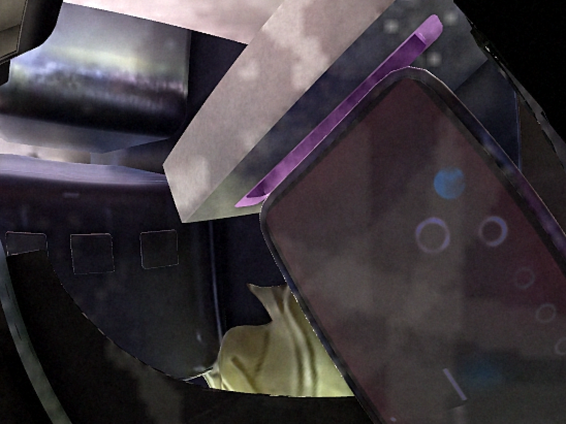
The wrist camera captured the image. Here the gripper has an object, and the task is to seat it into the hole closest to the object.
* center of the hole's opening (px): (328, 128)
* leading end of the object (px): (325, 143)
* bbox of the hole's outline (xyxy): [244, 30, 429, 198]
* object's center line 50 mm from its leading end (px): (414, 280)
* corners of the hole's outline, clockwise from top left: (244, 198), (418, 30), (429, 44), (266, 196)
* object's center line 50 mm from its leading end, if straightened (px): (412, 280)
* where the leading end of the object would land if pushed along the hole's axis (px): (322, 139)
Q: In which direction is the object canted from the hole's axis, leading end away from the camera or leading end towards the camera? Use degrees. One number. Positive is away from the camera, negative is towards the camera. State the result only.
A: 4
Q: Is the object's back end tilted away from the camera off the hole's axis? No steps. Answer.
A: no
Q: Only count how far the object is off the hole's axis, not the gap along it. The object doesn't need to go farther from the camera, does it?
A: No, it doesn't.
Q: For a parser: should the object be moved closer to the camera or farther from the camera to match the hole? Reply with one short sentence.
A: It should be moved closer to the camera.
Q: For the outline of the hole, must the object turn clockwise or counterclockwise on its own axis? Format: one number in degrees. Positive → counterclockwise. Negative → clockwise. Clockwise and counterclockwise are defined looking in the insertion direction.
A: -1
